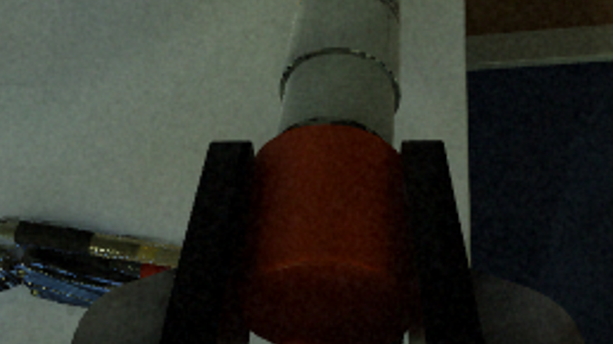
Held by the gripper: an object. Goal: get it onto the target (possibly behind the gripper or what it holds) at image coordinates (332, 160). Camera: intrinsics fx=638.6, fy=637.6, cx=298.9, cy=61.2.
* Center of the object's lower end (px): (328, 177)
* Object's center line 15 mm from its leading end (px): (326, 252)
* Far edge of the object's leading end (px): (323, 224)
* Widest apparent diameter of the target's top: 121 px
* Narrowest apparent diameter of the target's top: 82 px
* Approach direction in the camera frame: [0.12, -0.62, 0.77]
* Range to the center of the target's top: 12.8 cm
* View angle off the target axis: 47.8°
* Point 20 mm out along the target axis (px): (322, 246)
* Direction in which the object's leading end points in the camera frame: [0.06, -0.65, 0.76]
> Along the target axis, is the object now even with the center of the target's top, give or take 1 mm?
No
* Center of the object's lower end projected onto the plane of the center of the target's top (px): (334, 129)
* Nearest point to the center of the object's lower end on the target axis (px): (326, 209)
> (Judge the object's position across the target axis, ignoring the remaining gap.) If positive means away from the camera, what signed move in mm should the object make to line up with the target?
+8.8 mm
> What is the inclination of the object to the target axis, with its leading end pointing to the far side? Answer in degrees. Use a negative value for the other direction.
-1.3
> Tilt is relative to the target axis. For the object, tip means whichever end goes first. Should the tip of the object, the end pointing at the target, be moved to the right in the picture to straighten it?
Yes
